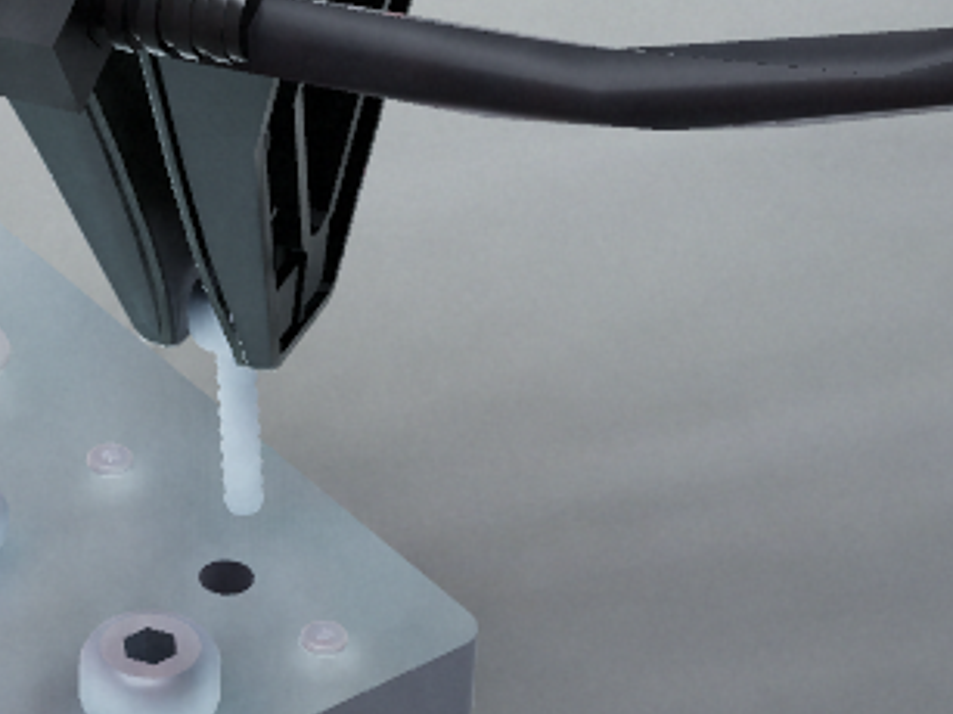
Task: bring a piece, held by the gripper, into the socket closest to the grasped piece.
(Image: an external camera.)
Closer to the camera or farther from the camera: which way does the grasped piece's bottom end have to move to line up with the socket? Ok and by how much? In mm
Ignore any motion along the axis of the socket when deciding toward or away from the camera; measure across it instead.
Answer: closer, 7.5 mm
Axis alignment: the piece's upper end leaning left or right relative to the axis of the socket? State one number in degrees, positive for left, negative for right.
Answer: 4
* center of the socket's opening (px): [226, 577]
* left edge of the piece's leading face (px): [224, 505]
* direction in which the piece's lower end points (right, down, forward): [0.03, 0.82, 0.57]
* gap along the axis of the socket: 2.4 mm
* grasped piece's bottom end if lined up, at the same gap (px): [227, 557]
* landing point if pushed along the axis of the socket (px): [243, 525]
